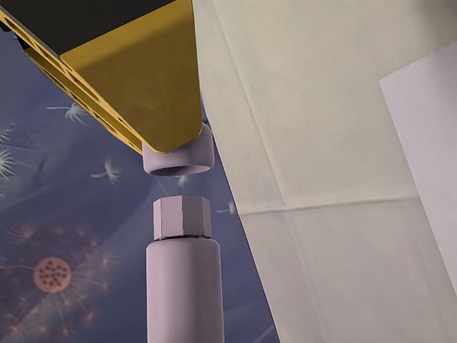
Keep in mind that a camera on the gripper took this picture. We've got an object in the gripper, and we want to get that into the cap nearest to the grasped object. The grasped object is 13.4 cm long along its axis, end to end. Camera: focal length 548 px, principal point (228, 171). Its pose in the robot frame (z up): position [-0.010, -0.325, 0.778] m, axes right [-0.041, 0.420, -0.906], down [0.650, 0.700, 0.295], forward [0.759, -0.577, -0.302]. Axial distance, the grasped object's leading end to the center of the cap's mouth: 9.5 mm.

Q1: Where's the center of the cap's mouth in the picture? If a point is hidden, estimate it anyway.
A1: (179, 170)
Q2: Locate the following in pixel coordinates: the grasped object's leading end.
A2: (181, 201)
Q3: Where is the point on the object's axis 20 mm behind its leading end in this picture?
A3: (183, 268)
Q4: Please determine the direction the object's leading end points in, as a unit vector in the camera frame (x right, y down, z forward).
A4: [-0.05, -0.96, 0.26]
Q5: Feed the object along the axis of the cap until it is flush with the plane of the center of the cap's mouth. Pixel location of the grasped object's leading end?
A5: (179, 170)
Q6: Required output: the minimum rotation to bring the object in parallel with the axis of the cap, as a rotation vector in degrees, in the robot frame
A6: [-3, 3, -6]
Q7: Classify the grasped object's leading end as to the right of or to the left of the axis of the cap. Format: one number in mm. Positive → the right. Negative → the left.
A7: -0.3
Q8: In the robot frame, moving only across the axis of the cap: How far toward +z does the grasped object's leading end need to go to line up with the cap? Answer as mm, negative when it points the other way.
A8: -0.3
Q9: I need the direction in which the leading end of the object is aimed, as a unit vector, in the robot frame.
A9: [-0.43, -0.85, -0.32]
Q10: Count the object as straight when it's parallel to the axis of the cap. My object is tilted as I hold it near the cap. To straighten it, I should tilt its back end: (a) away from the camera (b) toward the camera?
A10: a
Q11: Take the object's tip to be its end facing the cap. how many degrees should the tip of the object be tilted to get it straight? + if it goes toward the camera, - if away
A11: +7°
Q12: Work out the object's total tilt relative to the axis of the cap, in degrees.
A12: 7
